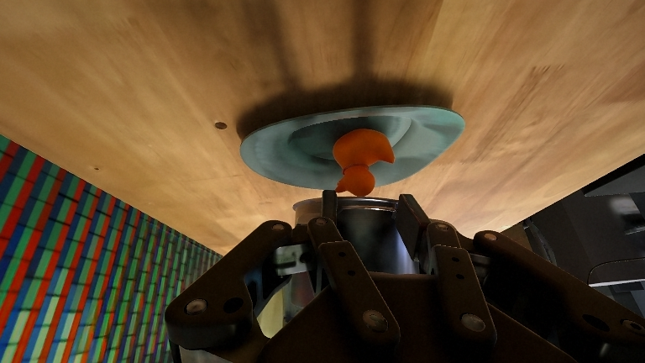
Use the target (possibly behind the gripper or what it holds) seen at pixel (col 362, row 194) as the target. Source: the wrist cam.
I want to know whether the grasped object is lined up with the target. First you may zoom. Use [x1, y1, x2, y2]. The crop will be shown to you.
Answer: [250, 110, 450, 310]
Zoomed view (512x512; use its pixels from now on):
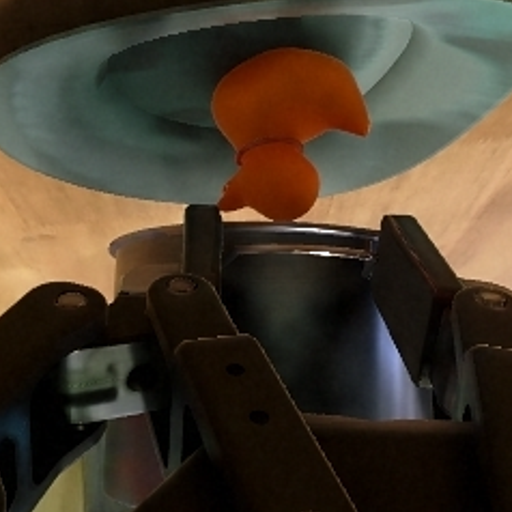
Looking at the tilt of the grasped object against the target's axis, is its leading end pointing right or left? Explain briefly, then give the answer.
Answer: Leading end at (267, 253)
20 mm back along its center line: (267, 321)
If it were straight, that would be at (277, 318)
The difference has a component of 10.7 px left
At about 3.44 px/mm, that's 10.7 / 3.44 = 3.1 mm
Its rear end leans asin(3.1 / 20) = 9° that way, so its leading end points right
Final answer: Right
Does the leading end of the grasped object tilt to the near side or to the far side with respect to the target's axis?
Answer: Near side
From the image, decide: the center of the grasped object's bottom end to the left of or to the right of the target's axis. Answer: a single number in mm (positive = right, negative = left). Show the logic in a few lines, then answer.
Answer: Leading end at (267, 253), target at (286, 215)
Gap along the axis ≈ 10.8 mm
Pushed straight on, it lands at (263, 220)
Its miss has a component of 24.2 px left
Scale that way ≈ 3.28 px/mm
Offset = 24.2 / 3.28 = 7.4 mm
Final answer: -7.4
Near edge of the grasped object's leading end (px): (253, 218)
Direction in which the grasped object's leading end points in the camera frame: [0.04, -0.96, 0.27]
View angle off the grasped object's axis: 80 degrees
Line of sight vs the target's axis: 68 degrees
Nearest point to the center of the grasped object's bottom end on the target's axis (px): (292, 248)
